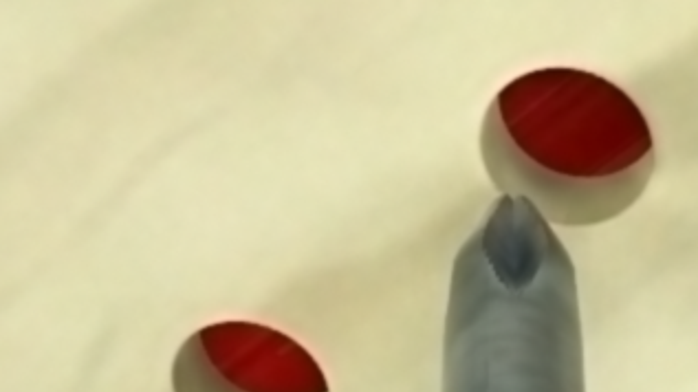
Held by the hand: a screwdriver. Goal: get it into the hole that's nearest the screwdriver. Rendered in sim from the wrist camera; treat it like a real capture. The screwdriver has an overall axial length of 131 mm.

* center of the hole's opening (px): [566, 150]
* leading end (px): [512, 215]
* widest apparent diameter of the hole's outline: 174 px
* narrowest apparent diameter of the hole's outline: 153 px
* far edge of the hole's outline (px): [542, 222]
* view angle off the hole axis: 28.0°
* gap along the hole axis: 1.36 cm
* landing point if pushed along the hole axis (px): [537, 138]
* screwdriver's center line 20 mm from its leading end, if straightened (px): [468, 346]
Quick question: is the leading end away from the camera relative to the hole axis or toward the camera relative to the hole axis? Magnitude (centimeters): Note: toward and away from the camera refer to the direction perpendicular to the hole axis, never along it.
toward, 0.02 cm
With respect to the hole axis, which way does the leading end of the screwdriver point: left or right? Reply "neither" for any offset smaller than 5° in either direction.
left
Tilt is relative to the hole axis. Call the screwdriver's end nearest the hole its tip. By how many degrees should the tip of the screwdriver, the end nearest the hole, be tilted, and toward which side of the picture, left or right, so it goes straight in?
9.0° to the right
